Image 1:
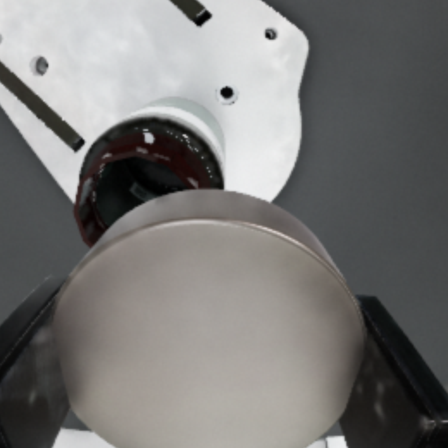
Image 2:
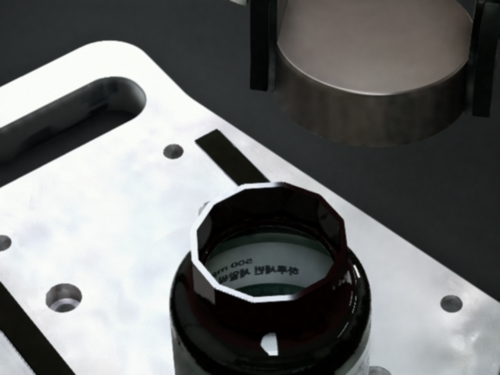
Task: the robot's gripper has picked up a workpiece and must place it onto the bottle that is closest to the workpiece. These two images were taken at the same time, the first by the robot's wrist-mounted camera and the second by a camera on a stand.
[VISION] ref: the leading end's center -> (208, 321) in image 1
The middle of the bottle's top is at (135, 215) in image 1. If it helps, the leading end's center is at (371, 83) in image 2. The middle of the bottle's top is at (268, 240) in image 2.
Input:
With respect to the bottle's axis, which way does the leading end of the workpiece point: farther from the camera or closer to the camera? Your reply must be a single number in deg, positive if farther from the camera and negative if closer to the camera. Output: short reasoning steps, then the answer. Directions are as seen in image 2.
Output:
If it were straight, the workpiece would be seen about 45° from end-on
It's seen about 52° from end-on
Its rear end leans 52 - 45 = 7° farther from the camera, so its leading end points closer to the camera
=> -7
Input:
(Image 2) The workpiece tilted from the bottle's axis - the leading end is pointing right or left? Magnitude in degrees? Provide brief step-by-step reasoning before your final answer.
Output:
Leading end at (371, 83)
10 mm back along its center line: (373, 54)
If it were straight, that would be at (372, 57)
The difference has a component of 0.7 px right
At about 3.7 px/mm, that's 0.7 / 3.7 = 0.2 mm
Its rear end leans asin(0.2 / 10) = 1° that way, so its leading end points left
=> 1 deg left
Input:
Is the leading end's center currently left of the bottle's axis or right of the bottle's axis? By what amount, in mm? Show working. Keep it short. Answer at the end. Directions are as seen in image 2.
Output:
Leading end at (371, 83), bottle at (268, 240)
Gap along the axis ≈ 64.7 mm
Pushed straight on, it lands at (365, 236)
Its miss has a component of 97.4 px right
Scale that way ≈ 3.31 px/mm
Offset = 97.4 / 3.31 = 29.4 mm
=> 29.4 mm right
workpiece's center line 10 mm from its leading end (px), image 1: (206, 350)
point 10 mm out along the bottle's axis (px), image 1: (129, 227)
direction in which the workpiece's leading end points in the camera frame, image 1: [0.04, -0.43, 0.90]
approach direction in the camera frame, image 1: [0.05, -0.53, 0.85]
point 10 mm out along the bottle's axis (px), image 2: (267, 218)
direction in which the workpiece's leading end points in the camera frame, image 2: [0.00, 0.75, 0.67]
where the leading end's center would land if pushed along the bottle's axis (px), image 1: (216, 204)
